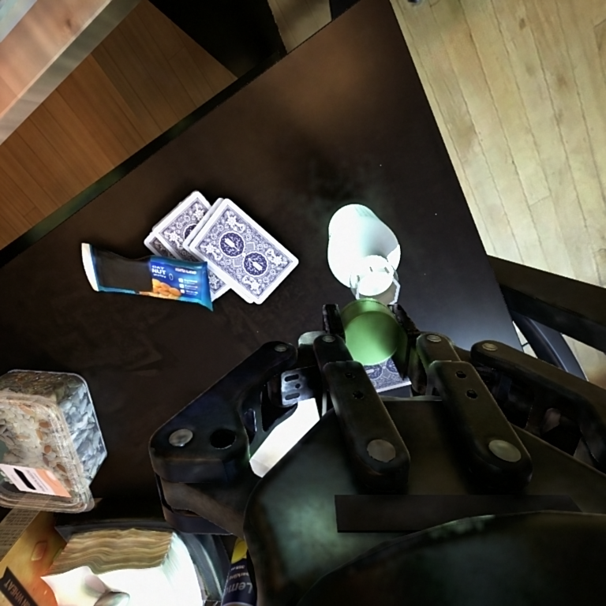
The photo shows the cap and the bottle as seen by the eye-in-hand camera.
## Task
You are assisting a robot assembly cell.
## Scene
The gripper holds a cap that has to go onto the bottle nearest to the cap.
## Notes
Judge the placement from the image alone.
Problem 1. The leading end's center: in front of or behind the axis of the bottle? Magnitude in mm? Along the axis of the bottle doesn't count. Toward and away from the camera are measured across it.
Behind, 9.5 mm

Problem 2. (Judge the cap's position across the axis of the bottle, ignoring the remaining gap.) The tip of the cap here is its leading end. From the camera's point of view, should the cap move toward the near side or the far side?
Toward the near side.

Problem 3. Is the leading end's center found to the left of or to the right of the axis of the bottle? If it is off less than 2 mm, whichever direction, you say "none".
Left

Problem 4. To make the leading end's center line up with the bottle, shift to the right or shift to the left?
Right

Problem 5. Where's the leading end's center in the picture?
(364, 324)

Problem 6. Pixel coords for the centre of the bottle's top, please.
(377, 291)

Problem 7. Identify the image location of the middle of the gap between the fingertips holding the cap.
(360, 321)

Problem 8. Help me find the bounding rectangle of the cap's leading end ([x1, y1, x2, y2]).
[336, 298, 392, 349]

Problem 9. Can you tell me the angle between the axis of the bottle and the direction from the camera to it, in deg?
24°

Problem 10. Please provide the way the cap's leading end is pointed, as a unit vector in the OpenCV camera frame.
[0.00, -0.37, 0.93]

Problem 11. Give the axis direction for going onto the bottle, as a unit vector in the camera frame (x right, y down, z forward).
[0.06, -0.41, 0.91]

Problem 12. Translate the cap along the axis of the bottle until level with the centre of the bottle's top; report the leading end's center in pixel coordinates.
(361, 313)

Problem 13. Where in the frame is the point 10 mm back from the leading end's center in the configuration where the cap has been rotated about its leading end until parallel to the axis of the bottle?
(366, 334)
